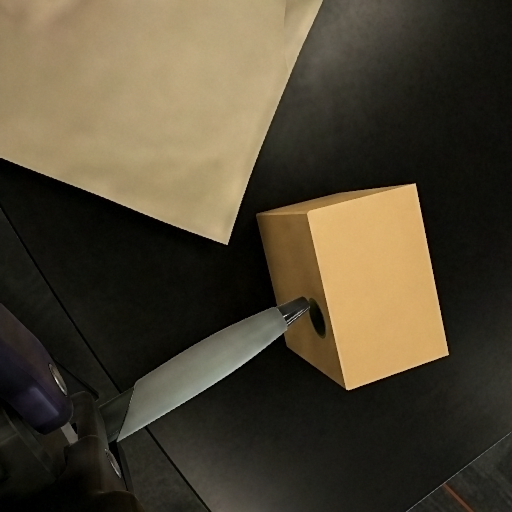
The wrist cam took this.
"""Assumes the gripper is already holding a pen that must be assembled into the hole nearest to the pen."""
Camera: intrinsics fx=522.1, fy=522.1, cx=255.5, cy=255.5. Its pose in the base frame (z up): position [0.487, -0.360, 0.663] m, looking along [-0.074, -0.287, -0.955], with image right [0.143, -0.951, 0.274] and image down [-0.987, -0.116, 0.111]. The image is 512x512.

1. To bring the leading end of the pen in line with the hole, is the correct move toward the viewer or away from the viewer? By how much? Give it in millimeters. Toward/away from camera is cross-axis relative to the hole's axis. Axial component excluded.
Away, 4.1 mm

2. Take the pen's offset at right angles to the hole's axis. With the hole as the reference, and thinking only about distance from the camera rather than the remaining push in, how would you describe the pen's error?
Closer to the camera than the target

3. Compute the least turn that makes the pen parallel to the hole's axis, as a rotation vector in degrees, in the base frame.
[-5, -2, -13]

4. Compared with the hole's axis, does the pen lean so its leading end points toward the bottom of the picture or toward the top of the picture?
Up

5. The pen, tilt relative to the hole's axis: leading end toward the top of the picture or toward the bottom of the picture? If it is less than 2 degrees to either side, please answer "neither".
Up

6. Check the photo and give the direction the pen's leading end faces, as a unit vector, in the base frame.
[0.56, -0.82, -0.08]

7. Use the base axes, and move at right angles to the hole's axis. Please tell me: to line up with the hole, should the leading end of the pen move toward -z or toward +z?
-z

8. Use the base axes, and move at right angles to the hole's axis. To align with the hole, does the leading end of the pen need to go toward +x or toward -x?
-x

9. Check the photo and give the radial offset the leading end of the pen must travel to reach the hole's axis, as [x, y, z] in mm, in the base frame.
[-5.5, -2.2, -2.4]
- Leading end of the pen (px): (306, 302)
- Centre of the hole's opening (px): (316, 318)
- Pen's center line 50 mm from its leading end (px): (135, 405)
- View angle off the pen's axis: 72 degrees
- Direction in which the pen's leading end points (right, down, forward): [0.84, -0.47, 0.27]
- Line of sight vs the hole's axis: 72 degrees
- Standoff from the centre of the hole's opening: 2.8 mm
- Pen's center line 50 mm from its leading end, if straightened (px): (117, 359)
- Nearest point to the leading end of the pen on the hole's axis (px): (307, 321)
